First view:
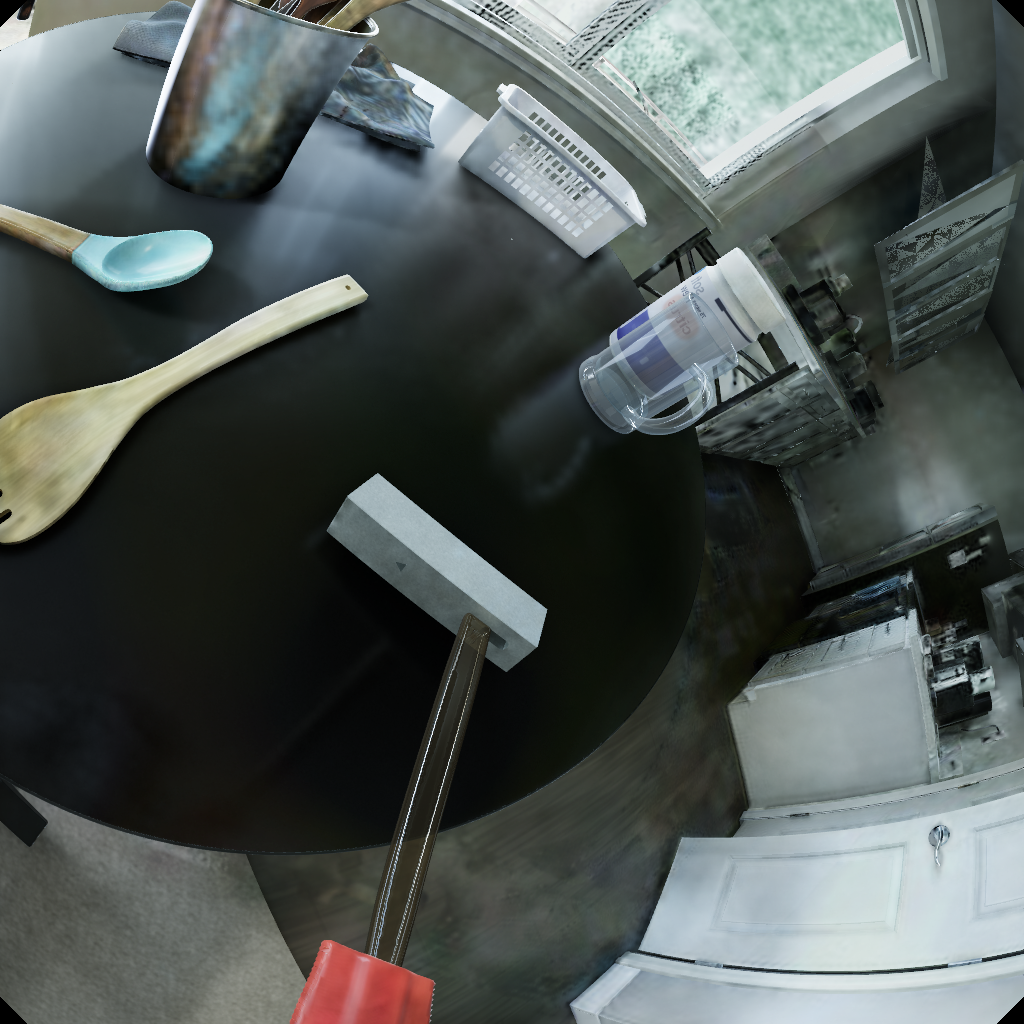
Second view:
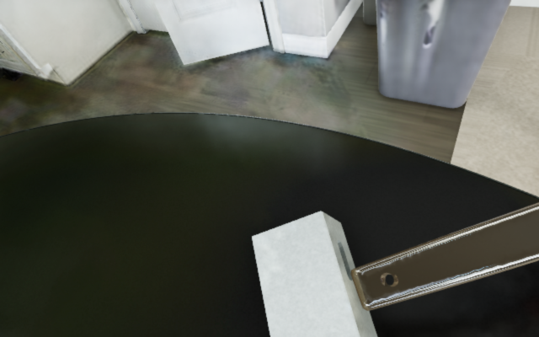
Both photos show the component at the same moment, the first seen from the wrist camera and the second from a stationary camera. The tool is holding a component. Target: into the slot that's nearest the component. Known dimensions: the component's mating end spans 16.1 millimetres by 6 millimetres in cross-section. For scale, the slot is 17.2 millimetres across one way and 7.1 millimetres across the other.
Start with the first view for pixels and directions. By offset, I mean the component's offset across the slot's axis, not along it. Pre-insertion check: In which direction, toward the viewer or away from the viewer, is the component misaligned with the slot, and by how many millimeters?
Toward the viewer, 7.5 mm
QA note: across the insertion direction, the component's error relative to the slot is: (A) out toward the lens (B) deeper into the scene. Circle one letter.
A
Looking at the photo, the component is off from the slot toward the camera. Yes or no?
Yes
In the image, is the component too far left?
Yes
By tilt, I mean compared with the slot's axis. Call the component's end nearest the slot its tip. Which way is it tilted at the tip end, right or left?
left
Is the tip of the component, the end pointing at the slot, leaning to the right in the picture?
No
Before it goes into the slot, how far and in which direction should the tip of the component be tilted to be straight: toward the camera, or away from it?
6.3° toward the camera
